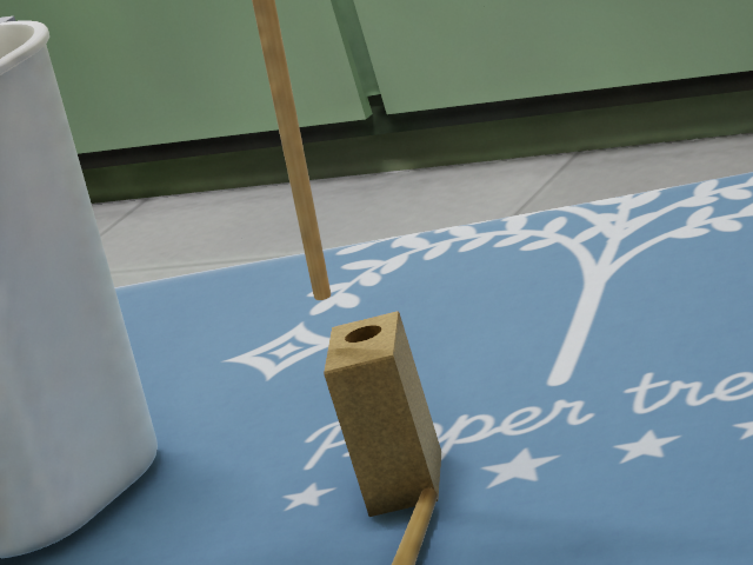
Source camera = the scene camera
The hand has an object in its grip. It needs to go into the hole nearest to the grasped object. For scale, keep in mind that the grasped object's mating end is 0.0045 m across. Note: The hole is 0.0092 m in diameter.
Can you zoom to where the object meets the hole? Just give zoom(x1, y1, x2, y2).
zoom(220, 200, 450, 430)
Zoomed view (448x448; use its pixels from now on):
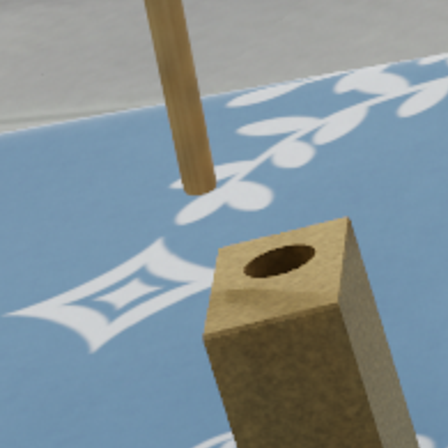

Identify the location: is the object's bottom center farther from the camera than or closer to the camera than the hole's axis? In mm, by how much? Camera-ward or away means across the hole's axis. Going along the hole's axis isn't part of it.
3.0 mm closer

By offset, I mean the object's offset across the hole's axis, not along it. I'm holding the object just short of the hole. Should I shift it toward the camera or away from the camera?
I should shift it away from the camera.

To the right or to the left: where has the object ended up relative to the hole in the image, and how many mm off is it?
To the left, 6.6 mm

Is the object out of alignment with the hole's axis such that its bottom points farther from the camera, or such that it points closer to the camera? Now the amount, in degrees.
3° closer
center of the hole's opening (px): (279, 261)
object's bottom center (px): (201, 191)
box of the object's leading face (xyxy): [184, 185, 218, 197]
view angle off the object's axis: 73°
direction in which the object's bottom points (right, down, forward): [0.18, 0.94, 0.29]
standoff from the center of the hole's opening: 12.8 mm
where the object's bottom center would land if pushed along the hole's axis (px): (230, 285)
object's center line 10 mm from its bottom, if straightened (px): (177, 117)
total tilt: 7°
